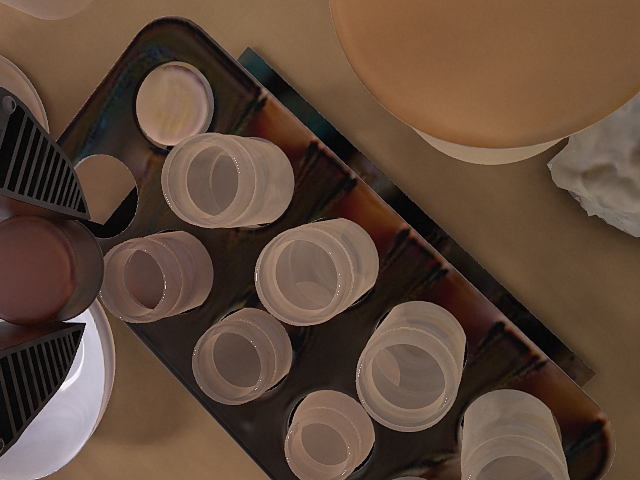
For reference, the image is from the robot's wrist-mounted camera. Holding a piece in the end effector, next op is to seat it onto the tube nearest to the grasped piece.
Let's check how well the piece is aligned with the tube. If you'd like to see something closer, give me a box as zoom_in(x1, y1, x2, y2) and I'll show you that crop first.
zoom_in(0, 140, 250, 390)
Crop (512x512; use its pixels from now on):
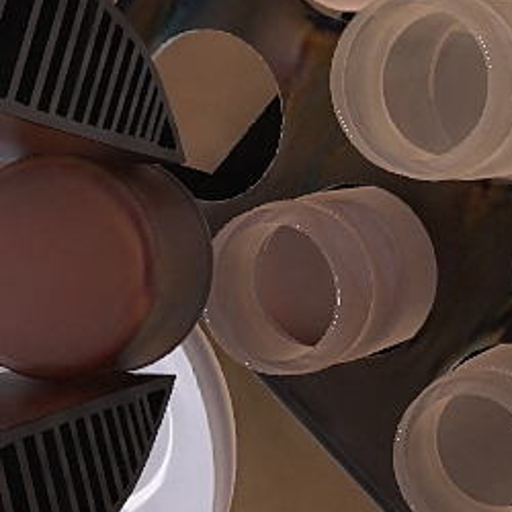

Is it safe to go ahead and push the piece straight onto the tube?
No. Swing the piece's tail end 4 deg toward the bottom of the picture and 8 deg further from the camera, pivoting on its leading end. Move the piece 9 mm toward the bottom of the picture and 11 mm nearer to the camera. Then slide it straight on.

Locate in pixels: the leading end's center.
(111, 263)

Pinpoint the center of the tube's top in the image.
(270, 292)

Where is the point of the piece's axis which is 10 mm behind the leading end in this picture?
(70, 265)

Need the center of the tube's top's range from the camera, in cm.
20.7 cm

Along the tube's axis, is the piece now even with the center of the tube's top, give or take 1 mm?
No

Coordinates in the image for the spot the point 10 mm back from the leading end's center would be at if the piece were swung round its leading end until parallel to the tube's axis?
(61, 272)

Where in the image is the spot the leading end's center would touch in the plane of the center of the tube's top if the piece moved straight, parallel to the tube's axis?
(196, 248)
